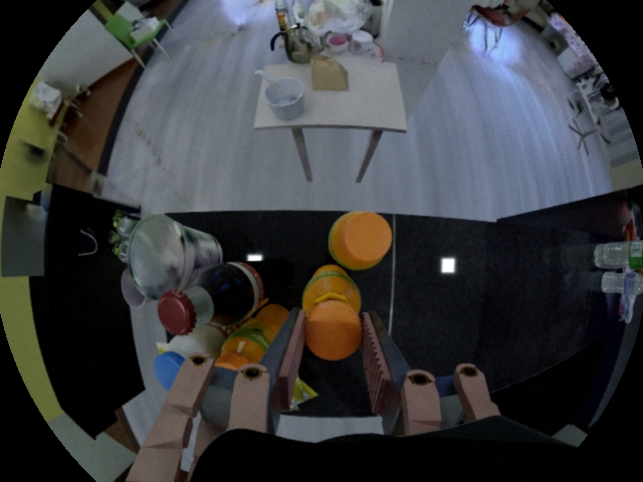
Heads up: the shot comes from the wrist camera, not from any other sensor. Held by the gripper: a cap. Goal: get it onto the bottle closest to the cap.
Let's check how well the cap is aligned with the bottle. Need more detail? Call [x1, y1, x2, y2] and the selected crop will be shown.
[280, 280, 390, 390]
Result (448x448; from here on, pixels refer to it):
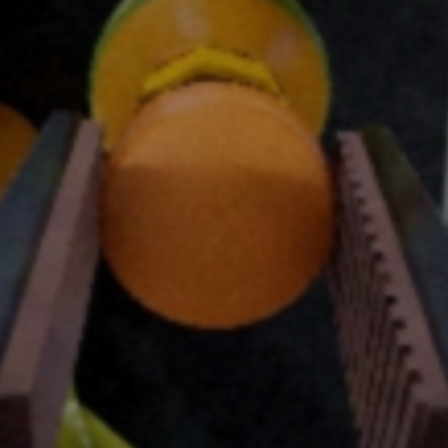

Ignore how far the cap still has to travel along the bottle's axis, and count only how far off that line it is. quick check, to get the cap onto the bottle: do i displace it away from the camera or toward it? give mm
toward the camera, 4.1 mm

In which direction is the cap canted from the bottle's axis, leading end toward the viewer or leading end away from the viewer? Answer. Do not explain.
Away
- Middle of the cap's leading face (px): (215, 192)
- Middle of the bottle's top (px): (213, 148)
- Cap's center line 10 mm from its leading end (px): (216, 208)
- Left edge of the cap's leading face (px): (102, 197)
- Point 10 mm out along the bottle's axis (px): (214, 167)
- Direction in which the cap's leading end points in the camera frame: [0.03, 0.16, 0.99]
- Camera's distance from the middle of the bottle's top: 14.2 cm
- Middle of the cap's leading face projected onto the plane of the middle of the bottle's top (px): (214, 173)
